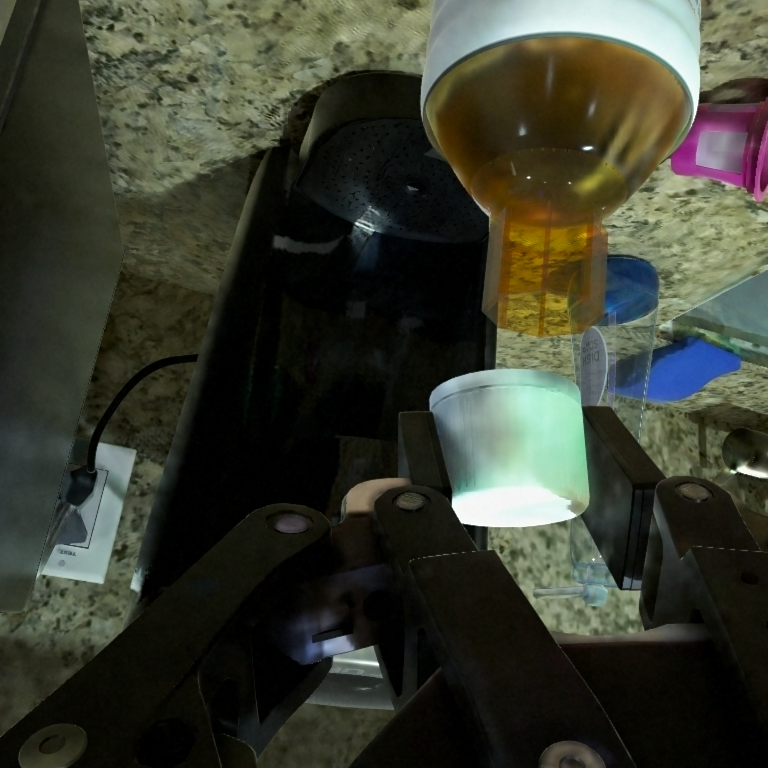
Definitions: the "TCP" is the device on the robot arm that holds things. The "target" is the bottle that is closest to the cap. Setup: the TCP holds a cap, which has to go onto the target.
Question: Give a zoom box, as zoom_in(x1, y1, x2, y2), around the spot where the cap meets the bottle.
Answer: zoom_in(330, 170, 670, 510)
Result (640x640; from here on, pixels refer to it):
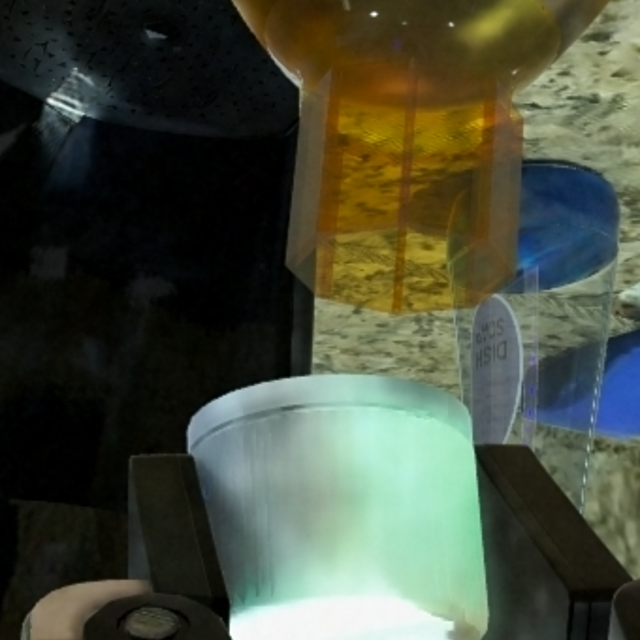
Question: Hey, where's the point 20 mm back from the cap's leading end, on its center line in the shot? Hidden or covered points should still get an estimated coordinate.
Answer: (333, 600)
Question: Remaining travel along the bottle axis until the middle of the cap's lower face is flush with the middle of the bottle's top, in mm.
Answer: 21.4 mm
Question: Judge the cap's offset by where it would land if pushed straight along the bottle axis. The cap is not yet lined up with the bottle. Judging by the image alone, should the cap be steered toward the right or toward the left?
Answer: Toward the right
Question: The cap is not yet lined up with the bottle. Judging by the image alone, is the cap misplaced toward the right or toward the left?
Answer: Toward the left
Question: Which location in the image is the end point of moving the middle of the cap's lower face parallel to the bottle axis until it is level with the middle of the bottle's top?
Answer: (342, 256)
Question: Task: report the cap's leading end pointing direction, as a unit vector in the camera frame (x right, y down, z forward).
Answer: [0.02, -0.92, 0.39]
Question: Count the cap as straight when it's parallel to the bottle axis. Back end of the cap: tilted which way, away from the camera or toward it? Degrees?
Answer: Toward the camera, 4°
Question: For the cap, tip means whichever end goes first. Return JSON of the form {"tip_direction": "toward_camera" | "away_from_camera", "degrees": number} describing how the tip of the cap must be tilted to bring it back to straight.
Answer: {"tip_direction": "toward_camera", "degrees": 4}
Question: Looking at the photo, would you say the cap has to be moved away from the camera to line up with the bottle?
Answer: Yes
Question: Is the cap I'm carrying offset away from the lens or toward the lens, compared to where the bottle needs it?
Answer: It's offset toward the lens.
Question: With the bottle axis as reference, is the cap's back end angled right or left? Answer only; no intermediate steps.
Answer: Right
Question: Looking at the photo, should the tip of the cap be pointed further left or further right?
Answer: It should be pointed further right.
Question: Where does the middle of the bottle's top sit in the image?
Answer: (398, 271)
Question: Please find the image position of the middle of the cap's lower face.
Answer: (326, 428)
